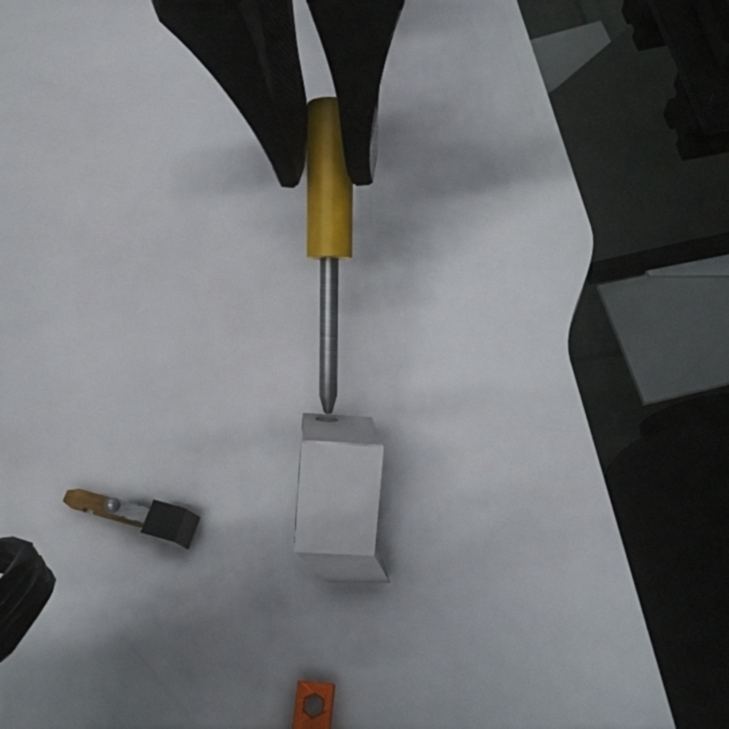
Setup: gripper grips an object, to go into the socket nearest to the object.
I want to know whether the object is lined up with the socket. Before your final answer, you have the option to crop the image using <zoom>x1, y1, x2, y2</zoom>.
<zoom>260, 320, 390, 450</zoom>
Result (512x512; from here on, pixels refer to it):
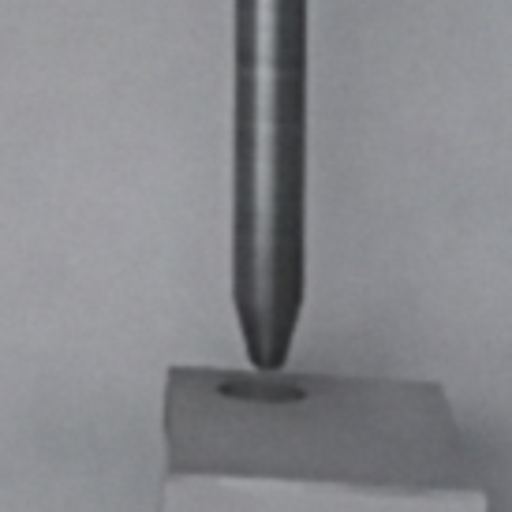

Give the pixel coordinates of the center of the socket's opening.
(262, 391)

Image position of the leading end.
(267, 367)

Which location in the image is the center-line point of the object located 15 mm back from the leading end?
(269, 189)

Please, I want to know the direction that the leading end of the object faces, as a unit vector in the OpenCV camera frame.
[-0.01, 1.00, 0.04]

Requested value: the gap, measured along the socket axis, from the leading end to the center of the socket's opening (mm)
1.7

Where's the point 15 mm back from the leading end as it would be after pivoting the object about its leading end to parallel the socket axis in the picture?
(280, 192)

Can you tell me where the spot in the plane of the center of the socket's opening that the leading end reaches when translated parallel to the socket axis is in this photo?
(266, 387)

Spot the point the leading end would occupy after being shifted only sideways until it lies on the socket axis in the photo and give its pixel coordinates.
(264, 371)

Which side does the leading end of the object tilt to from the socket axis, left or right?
Right

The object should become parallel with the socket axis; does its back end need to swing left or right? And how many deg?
4 degrees right

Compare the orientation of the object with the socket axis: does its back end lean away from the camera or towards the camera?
Away
